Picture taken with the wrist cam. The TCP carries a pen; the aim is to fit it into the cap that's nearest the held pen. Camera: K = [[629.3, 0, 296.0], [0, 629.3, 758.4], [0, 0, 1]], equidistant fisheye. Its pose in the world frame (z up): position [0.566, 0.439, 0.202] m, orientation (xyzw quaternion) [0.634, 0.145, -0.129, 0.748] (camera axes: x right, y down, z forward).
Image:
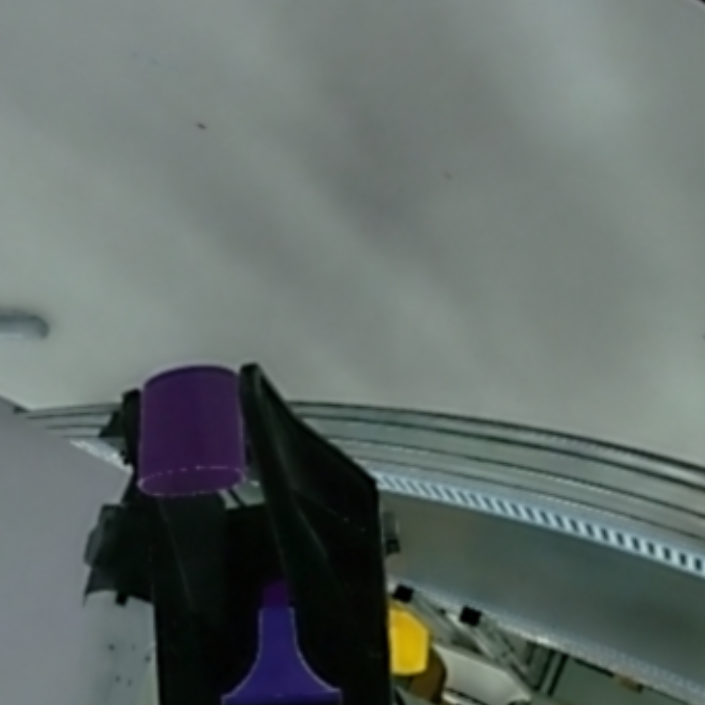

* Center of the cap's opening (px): [191, 481]
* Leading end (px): [275, 580]
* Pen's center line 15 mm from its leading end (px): [278, 645]
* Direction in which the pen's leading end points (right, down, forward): [-0.05, -0.98, -0.17]
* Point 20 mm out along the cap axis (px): [193, 557]
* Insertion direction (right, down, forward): [-0.05, -1.00, -0.03]
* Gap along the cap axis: 28.5 mm
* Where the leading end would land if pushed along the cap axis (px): [269, 467]
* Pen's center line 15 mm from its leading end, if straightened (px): [278, 644]

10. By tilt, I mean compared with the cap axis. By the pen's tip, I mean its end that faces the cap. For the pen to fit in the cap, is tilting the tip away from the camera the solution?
Yes

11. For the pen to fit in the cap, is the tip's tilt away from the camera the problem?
No

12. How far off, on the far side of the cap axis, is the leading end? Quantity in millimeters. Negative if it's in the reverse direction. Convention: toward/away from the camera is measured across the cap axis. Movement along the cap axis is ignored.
-6.6

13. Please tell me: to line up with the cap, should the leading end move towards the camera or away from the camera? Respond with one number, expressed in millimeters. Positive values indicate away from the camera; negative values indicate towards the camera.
6.6

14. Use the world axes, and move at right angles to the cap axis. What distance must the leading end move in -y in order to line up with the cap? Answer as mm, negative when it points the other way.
4.5

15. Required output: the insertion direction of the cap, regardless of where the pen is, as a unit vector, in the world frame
[-0.43, -0.13, -0.90]

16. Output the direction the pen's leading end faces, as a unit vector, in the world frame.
[-0.43, 0.01, -0.90]

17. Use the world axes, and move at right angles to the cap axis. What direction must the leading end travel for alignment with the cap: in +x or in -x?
-x

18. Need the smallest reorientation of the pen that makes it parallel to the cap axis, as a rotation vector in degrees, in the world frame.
[-8, 0, 4]

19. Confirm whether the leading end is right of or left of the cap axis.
Right

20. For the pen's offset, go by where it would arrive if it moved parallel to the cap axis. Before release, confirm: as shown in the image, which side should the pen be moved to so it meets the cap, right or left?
Left
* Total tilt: 8 degrees
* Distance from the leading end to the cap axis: 20.1 mm
